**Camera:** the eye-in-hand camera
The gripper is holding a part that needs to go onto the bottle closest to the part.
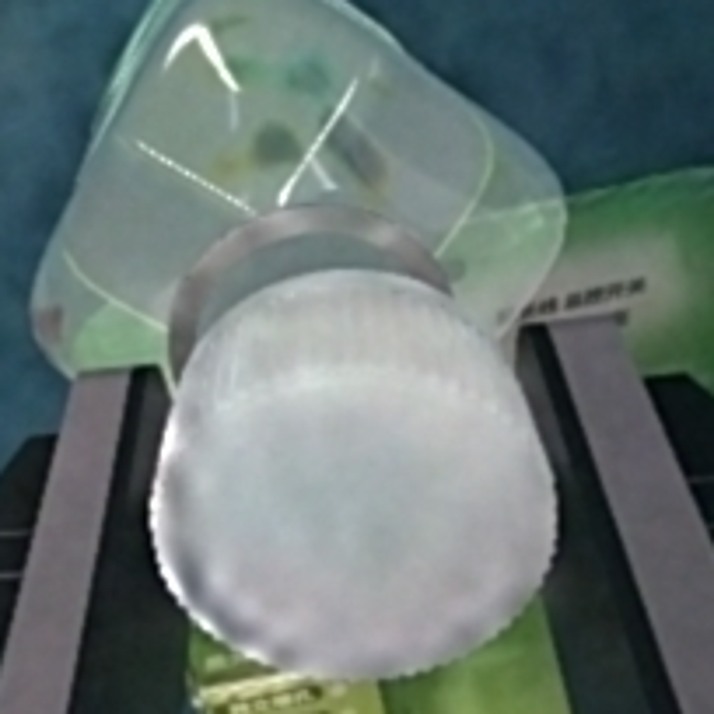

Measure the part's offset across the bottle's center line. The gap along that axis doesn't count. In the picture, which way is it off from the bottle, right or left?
right
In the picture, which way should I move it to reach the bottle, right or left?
left
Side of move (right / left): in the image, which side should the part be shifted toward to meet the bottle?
Left
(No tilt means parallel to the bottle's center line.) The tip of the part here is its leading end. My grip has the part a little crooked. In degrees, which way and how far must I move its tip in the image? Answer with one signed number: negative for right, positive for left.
7°
